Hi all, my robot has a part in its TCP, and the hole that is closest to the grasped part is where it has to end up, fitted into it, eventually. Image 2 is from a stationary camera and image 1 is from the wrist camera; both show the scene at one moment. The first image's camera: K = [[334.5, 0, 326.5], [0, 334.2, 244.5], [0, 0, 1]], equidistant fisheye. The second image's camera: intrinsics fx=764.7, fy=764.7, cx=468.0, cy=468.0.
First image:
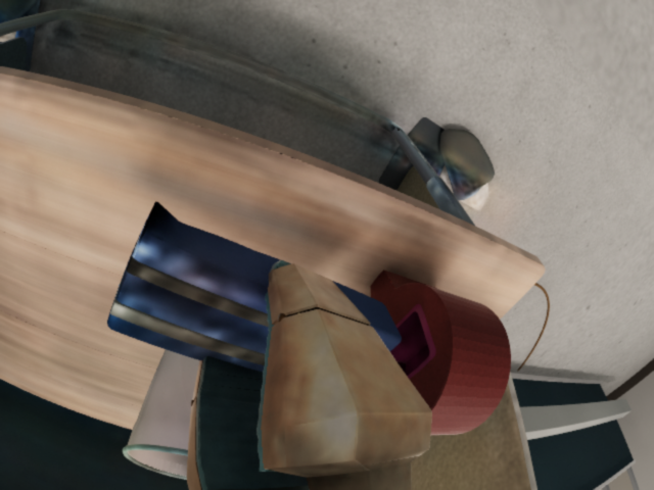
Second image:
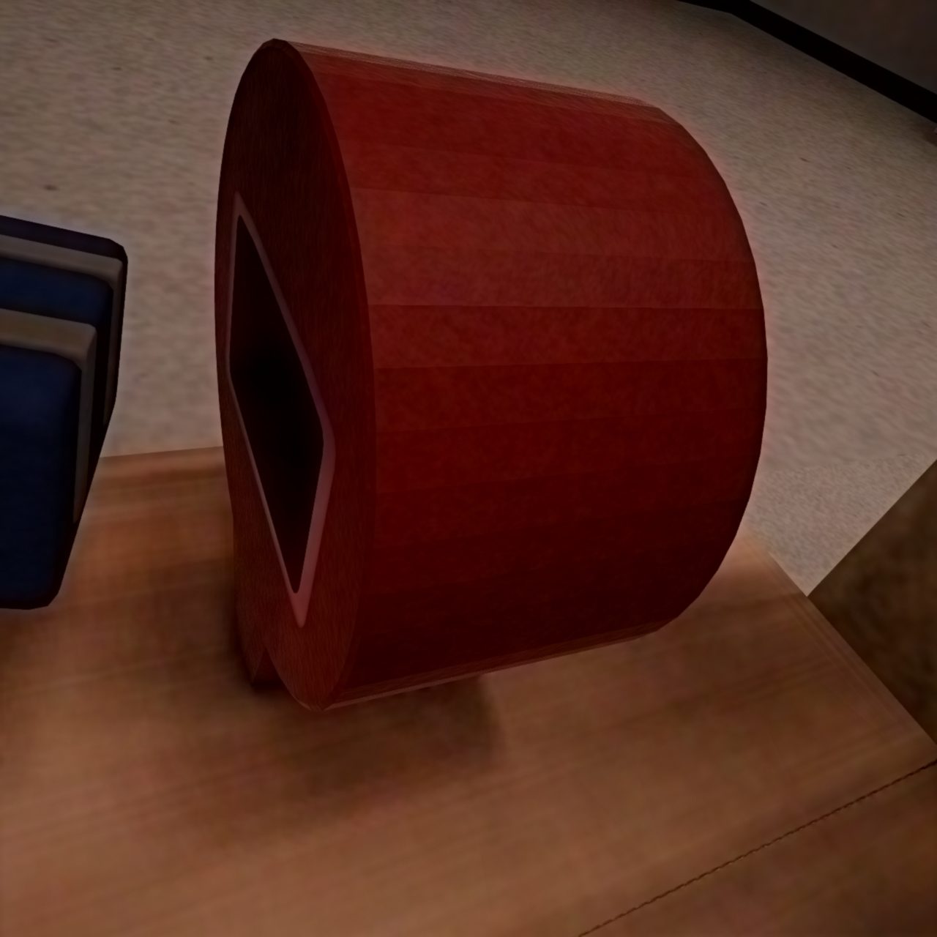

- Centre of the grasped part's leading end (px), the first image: (363, 350)
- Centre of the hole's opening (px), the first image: (395, 357)
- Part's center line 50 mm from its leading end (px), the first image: (295, 329)
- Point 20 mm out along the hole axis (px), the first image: (368, 352)
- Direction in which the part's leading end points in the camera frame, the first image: [0.76, 0.40, 0.51]
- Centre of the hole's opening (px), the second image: (265, 392)
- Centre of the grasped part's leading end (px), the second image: (100, 402)
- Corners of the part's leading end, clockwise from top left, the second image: (134, 234), (119, 403), (57, 618), (68, 398)
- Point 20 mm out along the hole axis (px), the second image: (129, 397)
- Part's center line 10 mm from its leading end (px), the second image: (23, 390)
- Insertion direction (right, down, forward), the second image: [0.89, -0.08, 0.44]
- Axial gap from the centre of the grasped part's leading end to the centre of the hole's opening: 0.0238 m
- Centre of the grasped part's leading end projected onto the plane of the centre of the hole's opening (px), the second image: (265, 395)
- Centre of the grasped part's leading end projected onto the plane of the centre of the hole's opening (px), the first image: (394, 356)

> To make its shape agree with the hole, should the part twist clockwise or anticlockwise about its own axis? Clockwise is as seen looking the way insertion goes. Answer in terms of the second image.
Clockwise

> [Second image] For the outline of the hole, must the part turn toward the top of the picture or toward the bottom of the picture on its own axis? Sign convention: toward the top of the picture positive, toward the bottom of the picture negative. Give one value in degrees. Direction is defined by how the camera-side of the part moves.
-9

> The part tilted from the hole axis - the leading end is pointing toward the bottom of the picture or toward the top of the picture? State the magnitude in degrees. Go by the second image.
Down, 12 degrees

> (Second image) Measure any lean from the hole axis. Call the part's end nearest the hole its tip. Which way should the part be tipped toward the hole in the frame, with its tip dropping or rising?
rising

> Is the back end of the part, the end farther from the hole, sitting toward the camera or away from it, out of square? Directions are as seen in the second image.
Away from it
